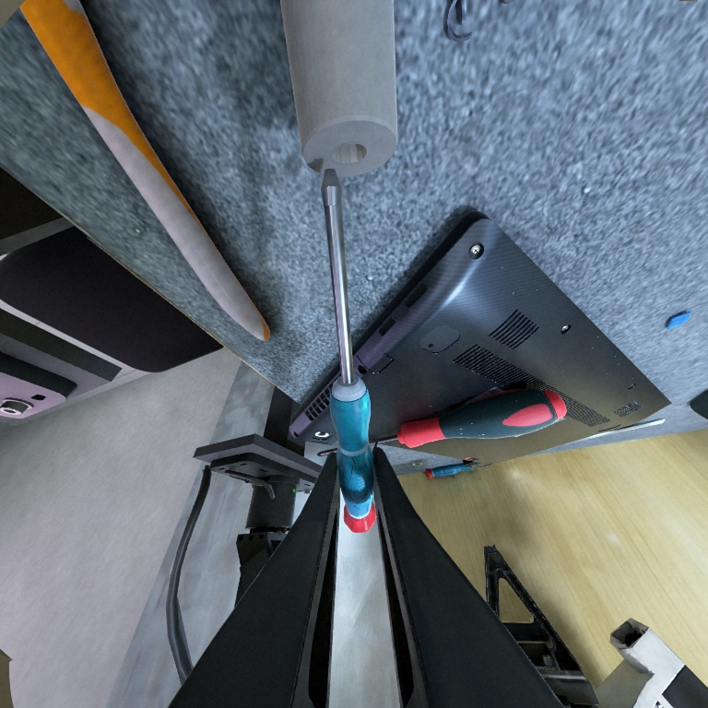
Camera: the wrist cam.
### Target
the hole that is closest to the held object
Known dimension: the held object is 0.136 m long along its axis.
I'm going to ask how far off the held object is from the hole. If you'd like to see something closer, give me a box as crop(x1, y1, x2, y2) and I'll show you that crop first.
crop(210, 100, 440, 330)
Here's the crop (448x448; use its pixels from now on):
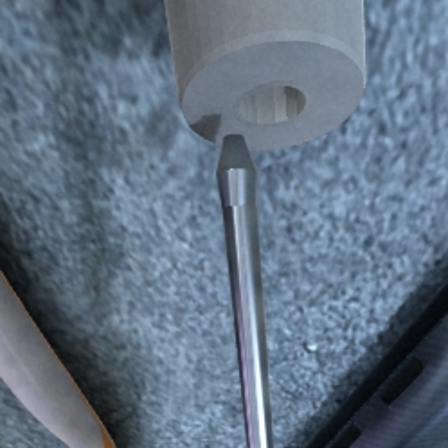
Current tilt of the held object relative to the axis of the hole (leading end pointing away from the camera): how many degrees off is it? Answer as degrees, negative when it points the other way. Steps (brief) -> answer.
If it were straight, the held object would be seen about 67° from end-on
It's seen about 78° from end-on
Its tail end leans 78 - 67 = 11° away from the camera, so its leading end points toward the camera
Answer: -11
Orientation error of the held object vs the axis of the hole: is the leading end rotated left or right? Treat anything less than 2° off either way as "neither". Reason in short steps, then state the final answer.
Leading end at (232, 136)
30 mm back along its center line: (261, 420)
If it were straight, that would be at (266, 430)
The difference has a component of 5.7 px left
At about 7.75 px/mm, that's 5.7 / 7.75 = 0.7 mm
Its tail end leans asin(0.7 / 30) = 1° that way, so its leading end points right
Answer: neither
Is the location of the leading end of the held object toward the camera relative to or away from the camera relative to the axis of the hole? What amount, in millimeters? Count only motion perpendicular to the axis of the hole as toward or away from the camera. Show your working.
Leading end at (232, 136), hole at (272, 106)
Gap along the axis ≈ 2.9 mm
Pushed straight in, it lands at (228, 100)
Its miss has a component of 11.4 px toward the camera
Scale that way ≈ 5.79 px/mm
Offset = 11.4 / 5.79 = 2.0 mm
Answer: Toward, 2.0 mm
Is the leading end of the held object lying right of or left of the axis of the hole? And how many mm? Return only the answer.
Left, 4.3 mm
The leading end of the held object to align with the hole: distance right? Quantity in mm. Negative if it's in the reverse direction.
4.3
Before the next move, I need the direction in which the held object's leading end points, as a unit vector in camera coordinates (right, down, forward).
[-0.07, -0.87, -0.49]
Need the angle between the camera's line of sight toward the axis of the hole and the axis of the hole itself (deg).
65°
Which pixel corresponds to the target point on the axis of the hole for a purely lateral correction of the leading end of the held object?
(275, 140)
